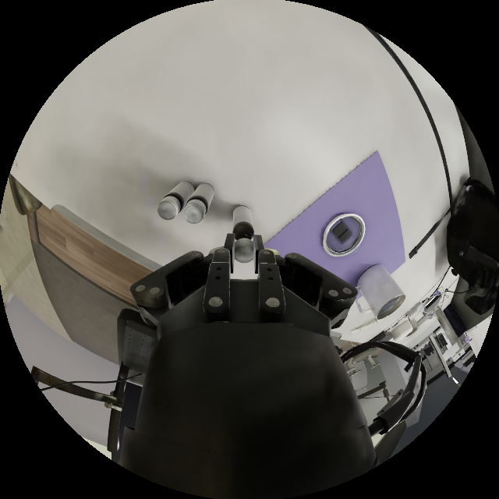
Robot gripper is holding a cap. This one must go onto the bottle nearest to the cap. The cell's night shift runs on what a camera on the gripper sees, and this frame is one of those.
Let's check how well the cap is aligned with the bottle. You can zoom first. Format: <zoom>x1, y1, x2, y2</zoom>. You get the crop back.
<zoom>190, 180, 290, 280</zoom>
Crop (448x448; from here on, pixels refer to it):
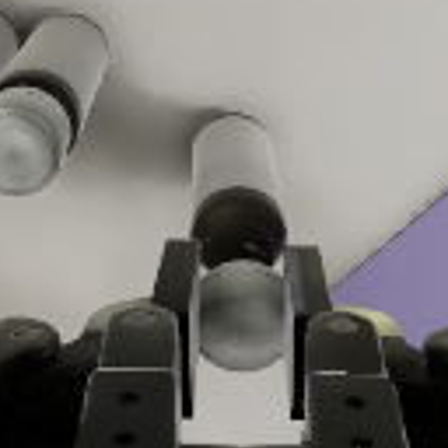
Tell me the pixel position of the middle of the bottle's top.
[240, 258]
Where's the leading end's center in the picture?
[243, 299]
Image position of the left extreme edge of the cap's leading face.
[195, 301]
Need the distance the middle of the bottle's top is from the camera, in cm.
18.5 cm
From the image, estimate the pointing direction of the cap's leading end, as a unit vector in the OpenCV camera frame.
[-0.01, -0.61, 0.79]
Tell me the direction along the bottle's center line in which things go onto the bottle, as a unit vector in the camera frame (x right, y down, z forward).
[-0.07, -0.58, 0.81]
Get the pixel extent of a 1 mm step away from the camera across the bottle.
3.6
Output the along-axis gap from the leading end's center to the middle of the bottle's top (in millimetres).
14.3 mm
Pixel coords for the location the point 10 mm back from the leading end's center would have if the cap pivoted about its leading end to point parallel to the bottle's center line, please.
[245, 325]
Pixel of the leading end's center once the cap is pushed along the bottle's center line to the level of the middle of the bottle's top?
[240, 265]
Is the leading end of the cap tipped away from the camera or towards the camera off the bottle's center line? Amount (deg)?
towards, 2°
